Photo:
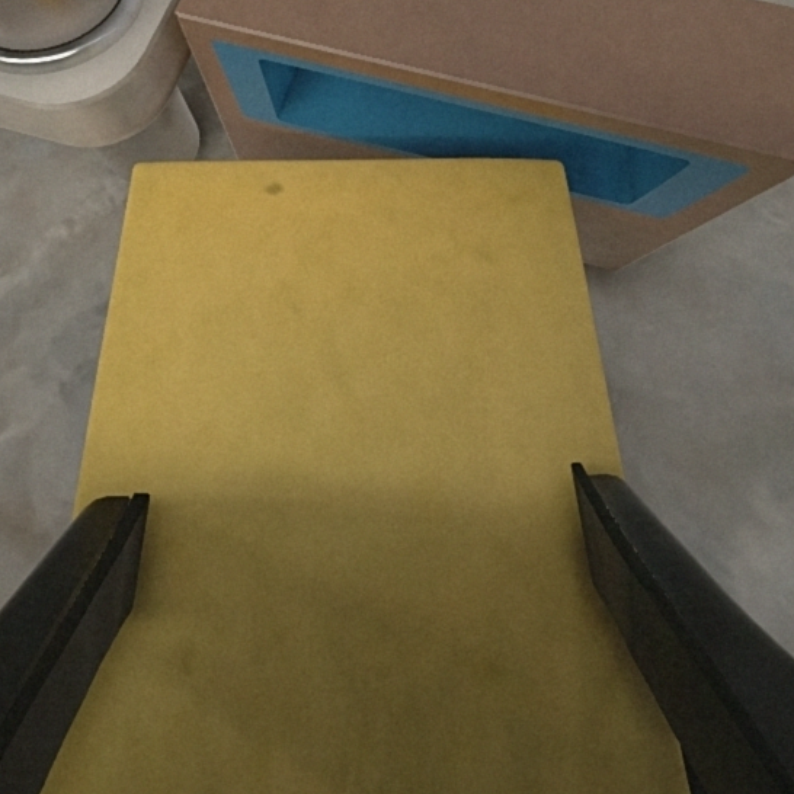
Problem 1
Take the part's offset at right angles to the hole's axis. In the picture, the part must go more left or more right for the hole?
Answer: More right
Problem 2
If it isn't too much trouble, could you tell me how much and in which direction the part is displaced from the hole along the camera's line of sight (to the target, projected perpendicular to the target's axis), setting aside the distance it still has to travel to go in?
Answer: 2.4 mm away from the camera
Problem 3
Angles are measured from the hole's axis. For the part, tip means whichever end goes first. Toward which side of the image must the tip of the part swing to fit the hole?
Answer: Right
